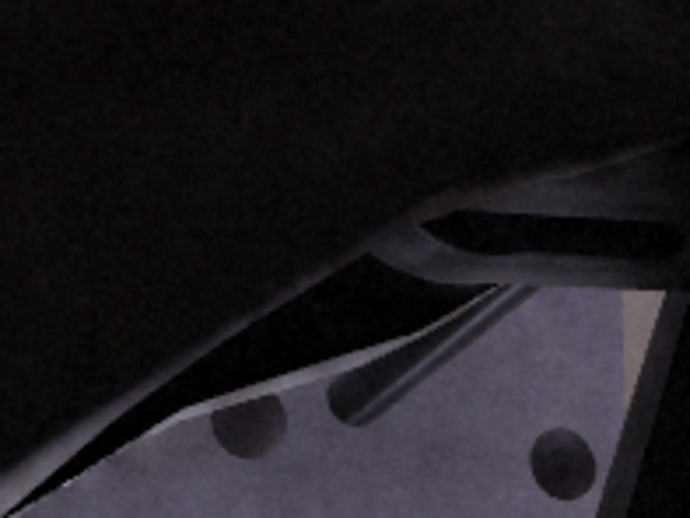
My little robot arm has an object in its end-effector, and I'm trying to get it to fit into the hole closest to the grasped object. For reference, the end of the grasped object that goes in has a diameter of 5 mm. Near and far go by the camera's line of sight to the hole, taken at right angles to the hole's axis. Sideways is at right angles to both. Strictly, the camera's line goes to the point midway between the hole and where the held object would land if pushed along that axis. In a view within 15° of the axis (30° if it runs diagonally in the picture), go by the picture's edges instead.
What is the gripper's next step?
Tilt the object's tail end 4° farther from the camera, pivoting on its leading end. Shift the object 3.9 mm up in the image and 4.5 mm closer to the camera. Then slide it straight in.
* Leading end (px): [351, 400]
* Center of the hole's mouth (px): [249, 420]
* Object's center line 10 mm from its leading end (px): [405, 355]
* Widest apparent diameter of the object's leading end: 62 px
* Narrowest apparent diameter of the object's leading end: 58 px
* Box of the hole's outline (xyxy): [210, 381, 287, 460]
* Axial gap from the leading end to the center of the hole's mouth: 4.6 mm
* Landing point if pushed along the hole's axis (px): [325, 422]
